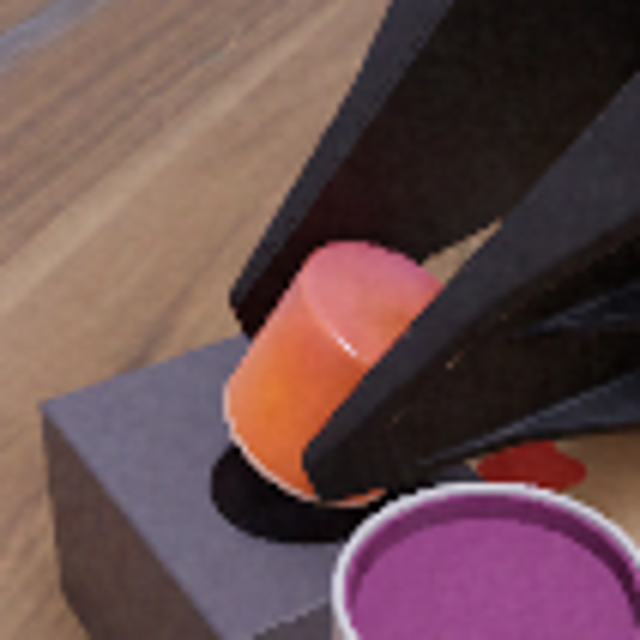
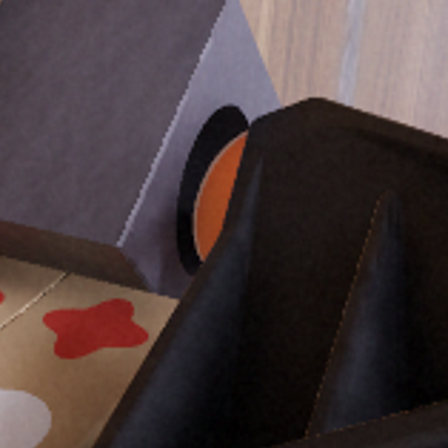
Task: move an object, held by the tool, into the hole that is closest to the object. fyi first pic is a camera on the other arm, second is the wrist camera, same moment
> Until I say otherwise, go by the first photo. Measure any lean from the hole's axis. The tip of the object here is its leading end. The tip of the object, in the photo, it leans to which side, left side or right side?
left
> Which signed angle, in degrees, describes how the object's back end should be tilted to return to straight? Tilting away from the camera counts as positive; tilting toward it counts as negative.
+10°
